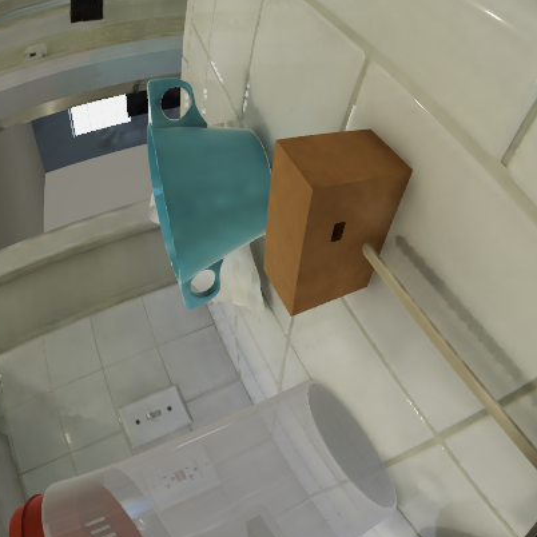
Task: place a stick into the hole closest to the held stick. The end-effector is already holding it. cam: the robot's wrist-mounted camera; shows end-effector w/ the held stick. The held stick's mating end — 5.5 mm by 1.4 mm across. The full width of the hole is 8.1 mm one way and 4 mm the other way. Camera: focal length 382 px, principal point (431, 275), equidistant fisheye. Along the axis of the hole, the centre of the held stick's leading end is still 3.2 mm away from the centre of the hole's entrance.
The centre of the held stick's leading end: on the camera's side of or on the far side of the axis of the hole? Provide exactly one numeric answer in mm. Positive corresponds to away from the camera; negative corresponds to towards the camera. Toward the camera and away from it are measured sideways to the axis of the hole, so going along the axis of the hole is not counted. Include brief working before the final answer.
Leading end at (364, 246), hole at (338, 232)
Gap along the axis ≈ 3.2 mm
Pushed straight in, it lands at (359, 239)
Its miss has a component of 19.0 px away from the camera
Scale that way ≈ 1.69 px/mm
Offset = 19.0 / 1.69 = 11.2 mm
=> +11.2

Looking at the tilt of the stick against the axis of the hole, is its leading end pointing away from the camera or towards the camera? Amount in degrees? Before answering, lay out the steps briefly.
If it were straight, the stick would be seen about 60° from end-on
It's seen about 59° from end-on
Its rear end leans 60 - 59 = 1° towards the camera, so its leading end points away from the camera
=> 1 degree away

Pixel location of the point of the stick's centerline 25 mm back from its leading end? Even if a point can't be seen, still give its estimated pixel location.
(408, 303)

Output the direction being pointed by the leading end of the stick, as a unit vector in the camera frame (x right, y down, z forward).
[-0.60, -0.71, 0.36]

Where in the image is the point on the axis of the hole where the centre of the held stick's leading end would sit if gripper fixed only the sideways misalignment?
(343, 239)

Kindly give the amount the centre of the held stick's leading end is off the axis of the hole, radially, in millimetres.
11.9
